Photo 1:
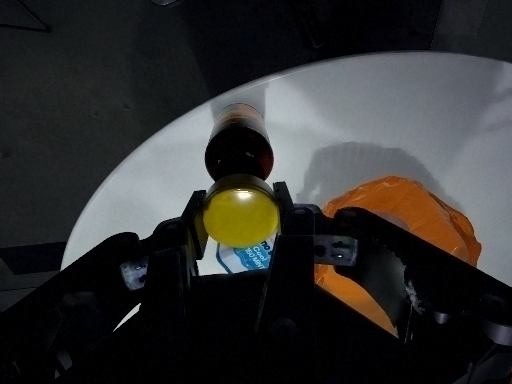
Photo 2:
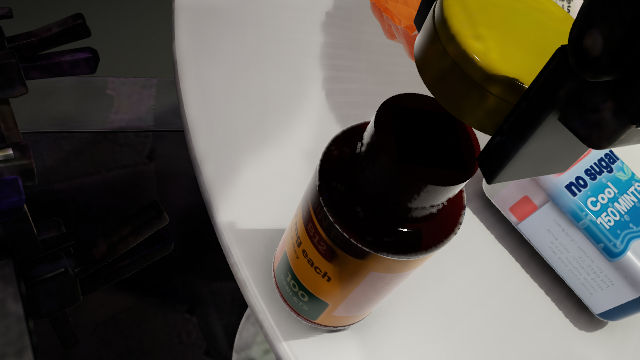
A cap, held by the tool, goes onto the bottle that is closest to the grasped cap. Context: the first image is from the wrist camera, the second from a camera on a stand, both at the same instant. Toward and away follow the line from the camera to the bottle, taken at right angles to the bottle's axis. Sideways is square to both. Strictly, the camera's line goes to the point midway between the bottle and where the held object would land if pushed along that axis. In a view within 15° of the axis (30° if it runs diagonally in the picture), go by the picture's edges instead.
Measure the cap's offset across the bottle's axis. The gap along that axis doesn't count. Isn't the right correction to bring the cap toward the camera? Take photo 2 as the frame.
Yes

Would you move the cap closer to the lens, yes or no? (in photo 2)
Yes

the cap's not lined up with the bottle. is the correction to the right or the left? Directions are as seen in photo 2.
to the left

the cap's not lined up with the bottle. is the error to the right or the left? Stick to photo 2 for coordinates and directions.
to the right

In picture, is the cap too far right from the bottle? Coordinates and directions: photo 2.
Yes
